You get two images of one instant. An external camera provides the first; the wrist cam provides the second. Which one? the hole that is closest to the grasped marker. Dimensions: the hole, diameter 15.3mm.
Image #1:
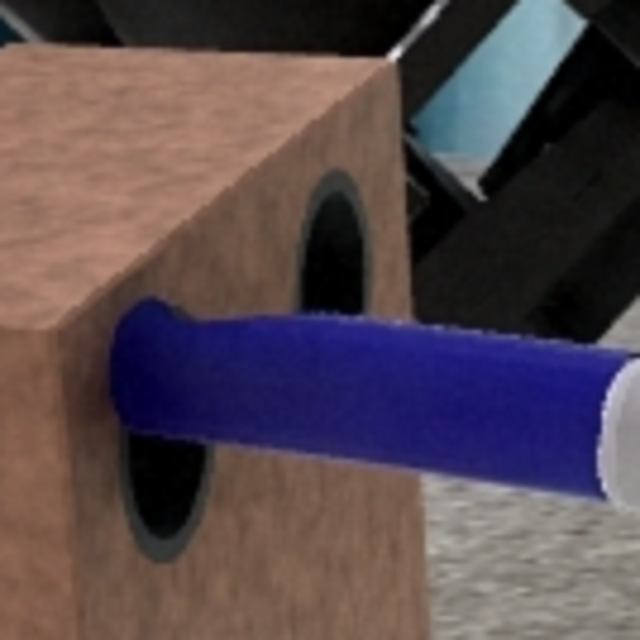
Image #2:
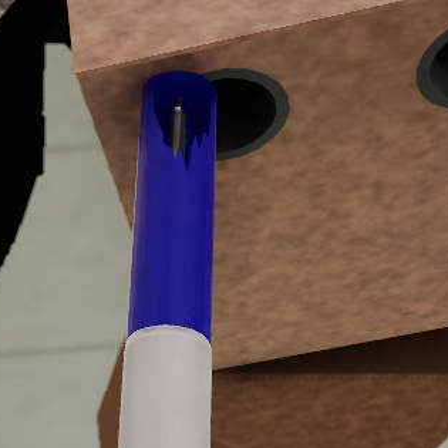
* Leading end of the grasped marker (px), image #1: (146, 362)
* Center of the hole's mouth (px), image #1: (169, 435)
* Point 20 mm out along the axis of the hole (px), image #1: (426, 453)
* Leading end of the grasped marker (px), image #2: (179, 94)
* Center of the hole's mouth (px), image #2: (222, 117)
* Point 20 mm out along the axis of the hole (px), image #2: (243, 232)
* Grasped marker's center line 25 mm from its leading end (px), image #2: (172, 250)
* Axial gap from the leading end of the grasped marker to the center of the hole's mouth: 0.9 mm
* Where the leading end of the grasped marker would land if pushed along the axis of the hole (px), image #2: (178, 89)
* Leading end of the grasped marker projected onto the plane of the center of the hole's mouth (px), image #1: (134, 361)
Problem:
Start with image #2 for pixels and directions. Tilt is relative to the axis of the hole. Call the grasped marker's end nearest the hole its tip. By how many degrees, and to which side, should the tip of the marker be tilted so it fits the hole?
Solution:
9° to the left
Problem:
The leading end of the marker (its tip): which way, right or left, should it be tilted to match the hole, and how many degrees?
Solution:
Left, 9°
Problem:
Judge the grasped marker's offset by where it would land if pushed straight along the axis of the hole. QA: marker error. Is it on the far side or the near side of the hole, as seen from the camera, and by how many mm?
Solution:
Near side, 7.3 mm
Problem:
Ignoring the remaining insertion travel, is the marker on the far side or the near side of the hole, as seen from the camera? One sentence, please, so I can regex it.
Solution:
It is on the near side.
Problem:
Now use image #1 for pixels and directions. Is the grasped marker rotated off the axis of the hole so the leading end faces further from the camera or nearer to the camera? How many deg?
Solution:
8 deg further
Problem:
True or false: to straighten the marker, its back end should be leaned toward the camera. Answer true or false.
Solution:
false
